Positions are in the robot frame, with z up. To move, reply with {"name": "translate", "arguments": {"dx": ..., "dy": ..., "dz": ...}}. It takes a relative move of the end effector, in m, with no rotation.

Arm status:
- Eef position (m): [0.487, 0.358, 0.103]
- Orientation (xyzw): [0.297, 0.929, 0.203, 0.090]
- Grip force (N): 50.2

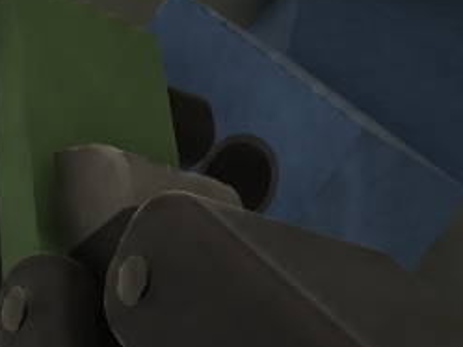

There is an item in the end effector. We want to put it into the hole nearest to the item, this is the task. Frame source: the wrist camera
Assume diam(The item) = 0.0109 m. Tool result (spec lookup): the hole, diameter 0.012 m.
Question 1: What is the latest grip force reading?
50.2 N
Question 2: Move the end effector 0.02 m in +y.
{"name": "translate", "arguments": {"dx": 0.000, "dy": 0.020, "dz": 0.000}}
